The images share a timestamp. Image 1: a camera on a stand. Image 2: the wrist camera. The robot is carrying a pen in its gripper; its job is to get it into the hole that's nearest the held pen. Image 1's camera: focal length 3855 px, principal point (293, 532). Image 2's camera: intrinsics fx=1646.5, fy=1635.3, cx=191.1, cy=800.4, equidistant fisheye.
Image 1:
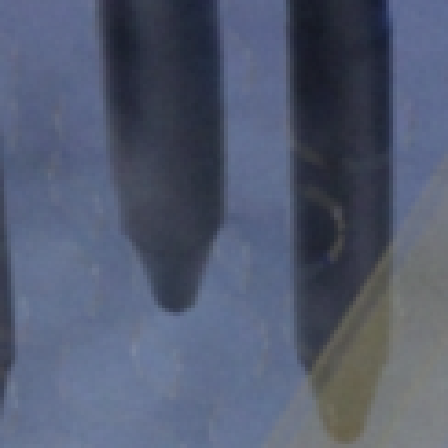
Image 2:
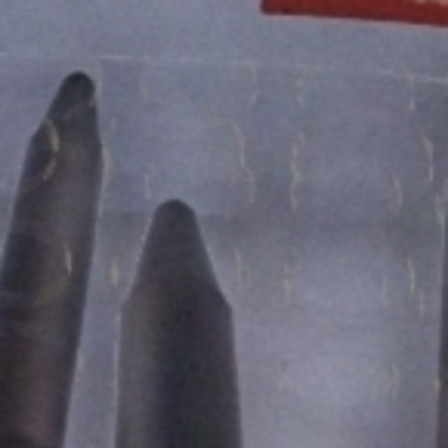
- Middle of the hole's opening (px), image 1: (201, 340)
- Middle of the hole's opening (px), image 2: (173, 158)
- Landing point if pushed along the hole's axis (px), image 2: (177, 176)
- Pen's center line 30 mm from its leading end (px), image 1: (162, 85)
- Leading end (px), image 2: (173, 207)
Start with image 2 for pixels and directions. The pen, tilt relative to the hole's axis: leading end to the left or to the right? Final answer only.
Left
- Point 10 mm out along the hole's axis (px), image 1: (203, 265)
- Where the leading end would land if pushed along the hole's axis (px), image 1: (176, 334)
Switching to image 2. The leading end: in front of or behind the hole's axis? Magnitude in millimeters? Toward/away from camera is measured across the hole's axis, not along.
Behind, 2.4 mm
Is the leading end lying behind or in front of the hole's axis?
Behind
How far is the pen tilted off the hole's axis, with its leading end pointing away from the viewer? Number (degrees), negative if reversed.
0.0
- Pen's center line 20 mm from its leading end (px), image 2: (176, 379)
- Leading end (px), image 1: (176, 304)
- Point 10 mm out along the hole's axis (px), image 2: (163, 237)
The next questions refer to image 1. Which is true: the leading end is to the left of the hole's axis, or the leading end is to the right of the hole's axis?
Left
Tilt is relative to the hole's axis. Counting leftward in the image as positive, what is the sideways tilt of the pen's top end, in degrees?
2.9°
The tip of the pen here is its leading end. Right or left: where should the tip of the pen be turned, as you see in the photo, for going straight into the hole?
left
